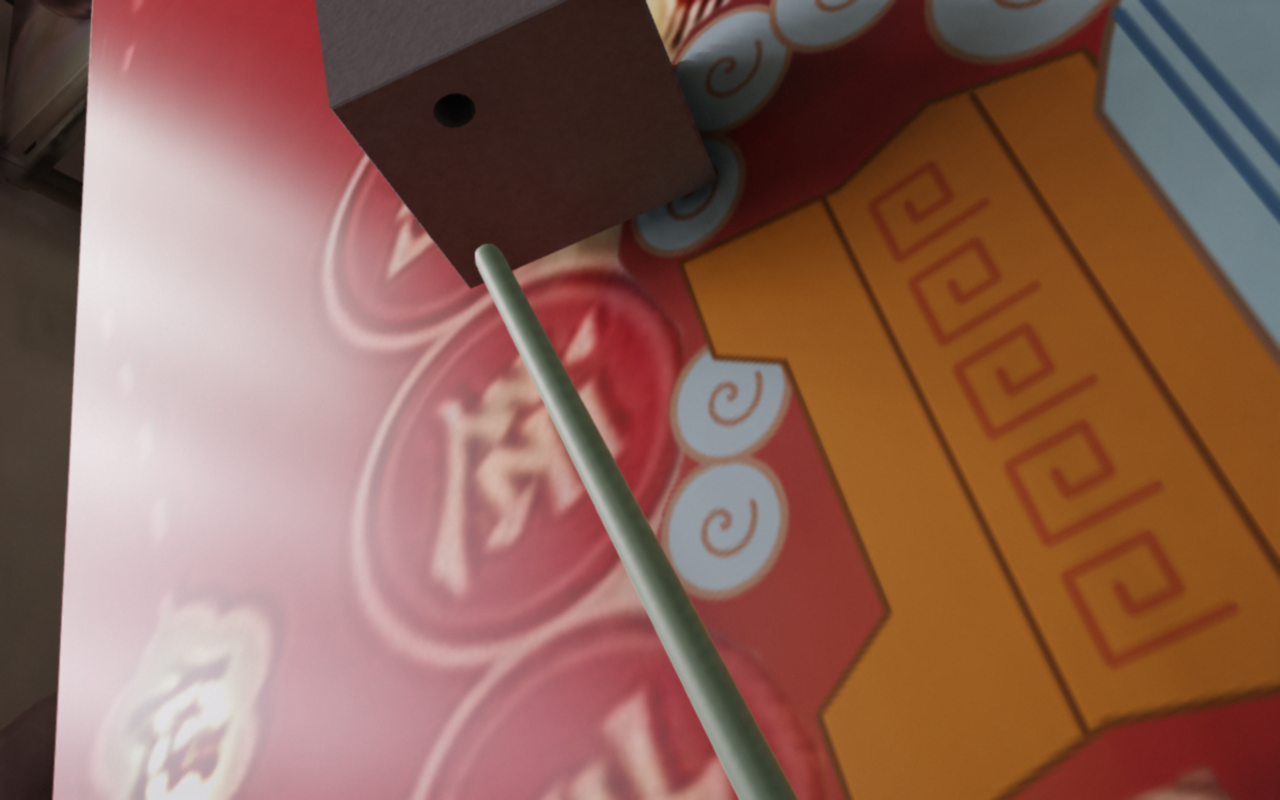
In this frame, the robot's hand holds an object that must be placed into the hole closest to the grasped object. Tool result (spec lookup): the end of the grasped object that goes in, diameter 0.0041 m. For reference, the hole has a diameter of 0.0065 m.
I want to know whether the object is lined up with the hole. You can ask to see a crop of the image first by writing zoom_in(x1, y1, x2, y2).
zoom_in(110, 0, 590, 480)
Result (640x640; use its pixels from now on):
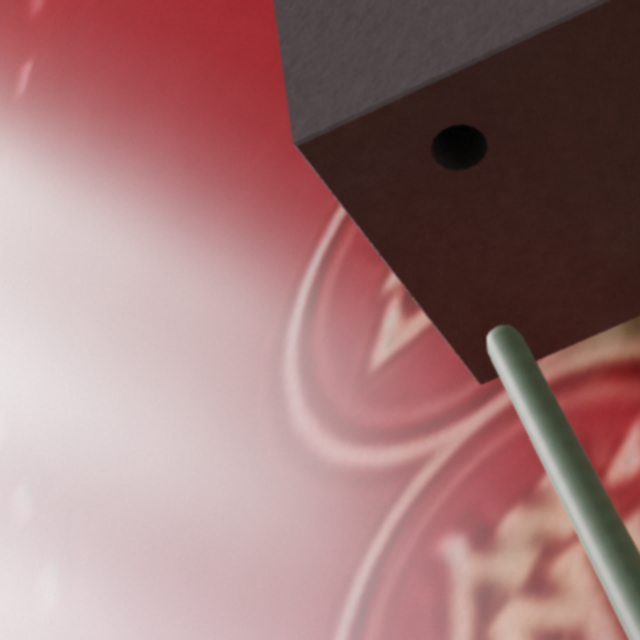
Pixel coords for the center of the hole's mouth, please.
[459, 147]
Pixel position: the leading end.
[499, 333]
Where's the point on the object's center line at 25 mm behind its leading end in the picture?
[590, 509]
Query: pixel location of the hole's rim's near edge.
[454, 125]
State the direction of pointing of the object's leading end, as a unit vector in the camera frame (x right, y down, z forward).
[-0.42, -0.73, 0.54]
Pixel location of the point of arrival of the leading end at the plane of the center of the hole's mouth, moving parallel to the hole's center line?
[450, 124]
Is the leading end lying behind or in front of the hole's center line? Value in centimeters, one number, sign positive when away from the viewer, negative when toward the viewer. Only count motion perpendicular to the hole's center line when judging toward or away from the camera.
-0.35
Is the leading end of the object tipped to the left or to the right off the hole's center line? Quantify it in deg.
left, 10 degrees
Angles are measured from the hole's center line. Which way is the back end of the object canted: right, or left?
It's canted right.
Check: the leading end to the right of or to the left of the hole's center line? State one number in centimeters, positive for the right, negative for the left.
-0.04
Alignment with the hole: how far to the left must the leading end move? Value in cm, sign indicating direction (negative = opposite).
-0.04
